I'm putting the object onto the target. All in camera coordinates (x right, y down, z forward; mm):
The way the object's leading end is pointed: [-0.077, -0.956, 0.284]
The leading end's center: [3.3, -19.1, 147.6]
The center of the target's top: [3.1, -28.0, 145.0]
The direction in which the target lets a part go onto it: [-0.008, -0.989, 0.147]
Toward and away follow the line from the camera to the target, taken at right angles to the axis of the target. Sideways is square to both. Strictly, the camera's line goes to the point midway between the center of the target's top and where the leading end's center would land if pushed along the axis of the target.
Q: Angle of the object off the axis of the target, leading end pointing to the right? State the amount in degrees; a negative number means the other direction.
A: -4.2
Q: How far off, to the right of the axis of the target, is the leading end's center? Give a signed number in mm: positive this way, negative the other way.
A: 0.0
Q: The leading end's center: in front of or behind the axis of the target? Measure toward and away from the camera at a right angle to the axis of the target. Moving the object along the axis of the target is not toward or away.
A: behind
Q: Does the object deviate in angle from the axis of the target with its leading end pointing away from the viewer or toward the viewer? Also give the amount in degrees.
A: 8.0° away
